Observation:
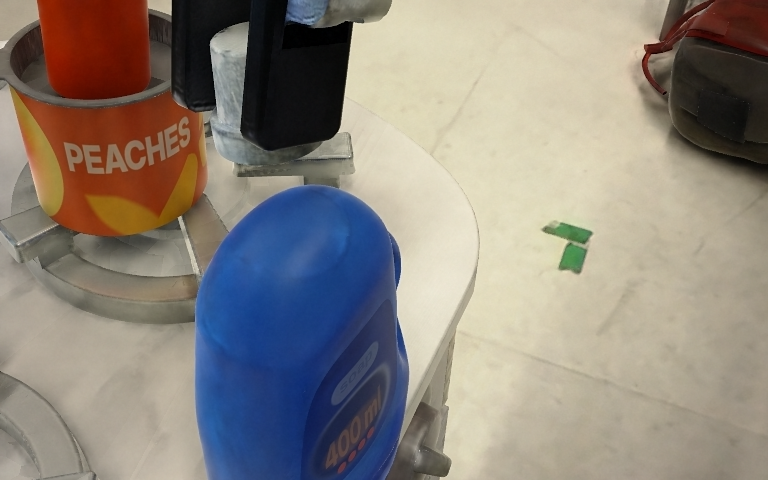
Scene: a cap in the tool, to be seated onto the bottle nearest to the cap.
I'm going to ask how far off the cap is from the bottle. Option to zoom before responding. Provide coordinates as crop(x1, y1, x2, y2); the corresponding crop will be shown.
crop(180, 90, 400, 310)
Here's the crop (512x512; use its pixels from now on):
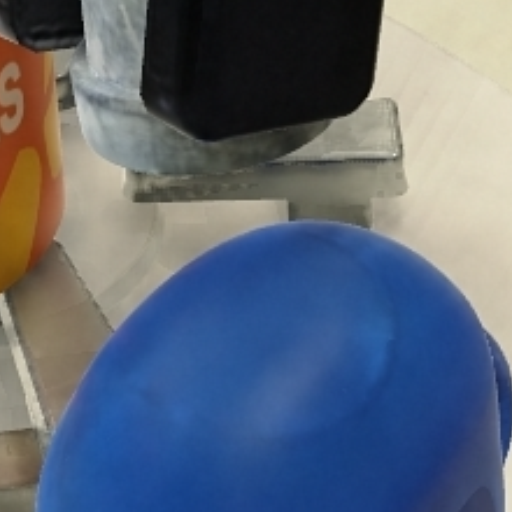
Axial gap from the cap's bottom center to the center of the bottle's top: 18 mm
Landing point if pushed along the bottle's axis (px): (225, 250)
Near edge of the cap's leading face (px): (214, 176)
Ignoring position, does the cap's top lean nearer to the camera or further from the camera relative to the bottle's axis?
Further
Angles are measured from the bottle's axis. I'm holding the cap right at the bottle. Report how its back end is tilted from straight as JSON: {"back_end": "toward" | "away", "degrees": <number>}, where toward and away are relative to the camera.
{"back_end": "away", "degrees": 11.0}
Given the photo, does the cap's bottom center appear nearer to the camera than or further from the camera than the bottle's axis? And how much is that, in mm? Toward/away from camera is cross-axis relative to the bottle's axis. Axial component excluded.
Further, 5 mm
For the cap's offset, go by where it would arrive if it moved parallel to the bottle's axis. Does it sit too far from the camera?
Yes.
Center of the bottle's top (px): (285, 278)
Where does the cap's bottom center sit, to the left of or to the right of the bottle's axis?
Left
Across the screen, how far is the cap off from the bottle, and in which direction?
6 mm to the left
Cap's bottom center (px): (213, 112)
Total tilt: 11.8°
